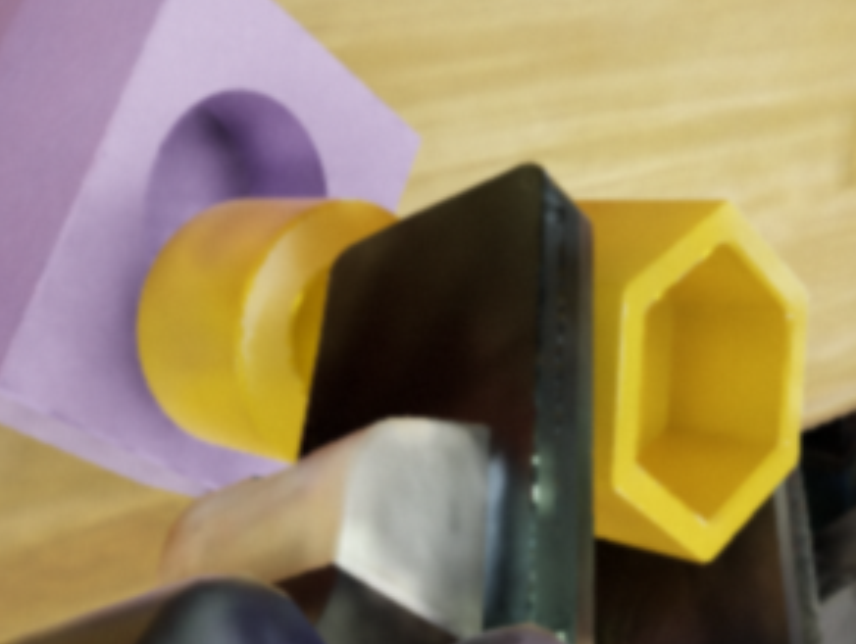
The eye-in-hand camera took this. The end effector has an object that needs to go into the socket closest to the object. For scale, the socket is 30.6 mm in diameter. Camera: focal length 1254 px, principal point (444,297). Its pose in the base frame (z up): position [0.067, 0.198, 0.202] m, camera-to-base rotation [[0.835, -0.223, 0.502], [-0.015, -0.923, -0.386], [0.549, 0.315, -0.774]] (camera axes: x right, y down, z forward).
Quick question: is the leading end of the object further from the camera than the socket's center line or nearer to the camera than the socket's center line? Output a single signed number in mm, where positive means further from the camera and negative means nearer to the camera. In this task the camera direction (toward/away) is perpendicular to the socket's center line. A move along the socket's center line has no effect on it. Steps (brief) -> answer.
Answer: Leading end at (244,322), socket at (243,215)
Gap along the axis ≈ 6.4 mm
Pushed straight in, it lands at (208,317)
Its miss has a component of 25.5 px nearer to the camera
Scale that way ≈ 6.21 px/mm
Offset = 25.5 / 6.21 = 4.1 mm
Final answer: -4.1

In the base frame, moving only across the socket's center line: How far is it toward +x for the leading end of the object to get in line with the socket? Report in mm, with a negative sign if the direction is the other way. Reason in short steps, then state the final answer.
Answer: Move toward the bottom of the picture ≈ -12.7 mm, along [-0.30, -0.92, 0.26]
Move further from the camera ≈ 4.1 mm, along [0.90, -0.36, -0.26]
x: -12.7 × -0.3 + 4.1 × 0.9 = 7.5 mm
Final answer: 7.5

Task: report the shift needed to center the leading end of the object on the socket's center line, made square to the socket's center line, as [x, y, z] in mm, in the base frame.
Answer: [7.4, 10.2, -4.3]

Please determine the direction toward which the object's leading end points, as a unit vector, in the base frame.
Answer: [-0.18, -0.22, -0.96]

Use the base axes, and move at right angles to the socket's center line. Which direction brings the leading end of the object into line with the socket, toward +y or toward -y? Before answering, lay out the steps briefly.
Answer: Move toward the bottom of the picture ≈ -12.7 mm, along [-0.30, -0.92, 0.26]
Move further from the camera ≈ 4.1 mm, along [0.90, -0.36, -0.26]
y: -12.7 × -0.92 + 4.1 × -0.36 = 10.2 mm
Final answer: +y

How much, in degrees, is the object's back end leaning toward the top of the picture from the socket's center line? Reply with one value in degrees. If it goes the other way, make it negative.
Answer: 0

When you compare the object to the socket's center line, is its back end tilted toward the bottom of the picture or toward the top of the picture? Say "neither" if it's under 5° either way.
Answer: neither

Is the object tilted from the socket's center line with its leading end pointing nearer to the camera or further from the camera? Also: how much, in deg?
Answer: 9° further

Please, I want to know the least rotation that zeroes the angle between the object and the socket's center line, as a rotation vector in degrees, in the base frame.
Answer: [3, 8, -3]

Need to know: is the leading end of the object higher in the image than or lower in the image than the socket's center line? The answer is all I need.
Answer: lower

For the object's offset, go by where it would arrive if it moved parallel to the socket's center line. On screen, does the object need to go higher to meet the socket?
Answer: Yes
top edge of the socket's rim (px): (254,91)
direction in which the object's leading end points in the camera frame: [-0.68, -0.06, 0.73]
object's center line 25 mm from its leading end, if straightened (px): (409,344)
